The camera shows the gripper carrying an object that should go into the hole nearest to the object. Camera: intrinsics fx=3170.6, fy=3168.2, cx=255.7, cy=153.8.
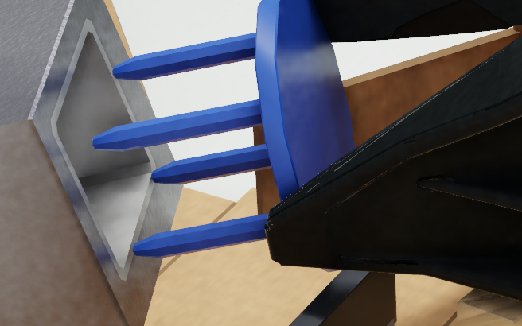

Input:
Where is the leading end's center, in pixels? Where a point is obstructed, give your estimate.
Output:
[123, 161]
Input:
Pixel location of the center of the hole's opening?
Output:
[105, 148]
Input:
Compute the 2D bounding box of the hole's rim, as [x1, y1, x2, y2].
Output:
[54, 26, 153, 272]
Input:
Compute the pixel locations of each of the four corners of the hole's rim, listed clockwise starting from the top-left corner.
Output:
[89, 26], [153, 168], [122, 272], [54, 127]
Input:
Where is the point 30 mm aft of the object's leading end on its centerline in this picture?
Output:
[277, 132]
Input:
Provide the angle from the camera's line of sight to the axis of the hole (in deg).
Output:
69.4°
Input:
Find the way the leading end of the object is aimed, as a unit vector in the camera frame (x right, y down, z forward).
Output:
[-0.95, 0.18, 0.25]
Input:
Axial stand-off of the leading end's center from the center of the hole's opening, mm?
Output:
1.5 mm
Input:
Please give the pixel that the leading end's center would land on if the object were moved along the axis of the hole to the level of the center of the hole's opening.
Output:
[116, 162]
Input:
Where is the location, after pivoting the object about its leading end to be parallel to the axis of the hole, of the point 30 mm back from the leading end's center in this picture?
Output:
[274, 127]
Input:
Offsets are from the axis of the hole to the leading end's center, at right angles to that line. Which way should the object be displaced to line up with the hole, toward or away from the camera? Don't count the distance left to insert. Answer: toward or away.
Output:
toward
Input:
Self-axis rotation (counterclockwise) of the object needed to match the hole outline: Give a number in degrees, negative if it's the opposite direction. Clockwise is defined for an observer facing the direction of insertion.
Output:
+0.9
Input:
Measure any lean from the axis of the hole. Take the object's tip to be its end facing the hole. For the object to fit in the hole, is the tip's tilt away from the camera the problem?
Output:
No
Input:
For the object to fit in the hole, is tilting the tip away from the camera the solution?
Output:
Yes
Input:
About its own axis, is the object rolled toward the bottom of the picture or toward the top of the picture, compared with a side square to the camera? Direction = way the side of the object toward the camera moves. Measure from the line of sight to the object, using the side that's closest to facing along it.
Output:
Down
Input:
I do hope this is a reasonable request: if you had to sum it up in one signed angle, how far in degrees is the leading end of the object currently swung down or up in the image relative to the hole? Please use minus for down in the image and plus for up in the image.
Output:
+1.8°
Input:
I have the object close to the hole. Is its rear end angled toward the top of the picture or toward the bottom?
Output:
Bottom
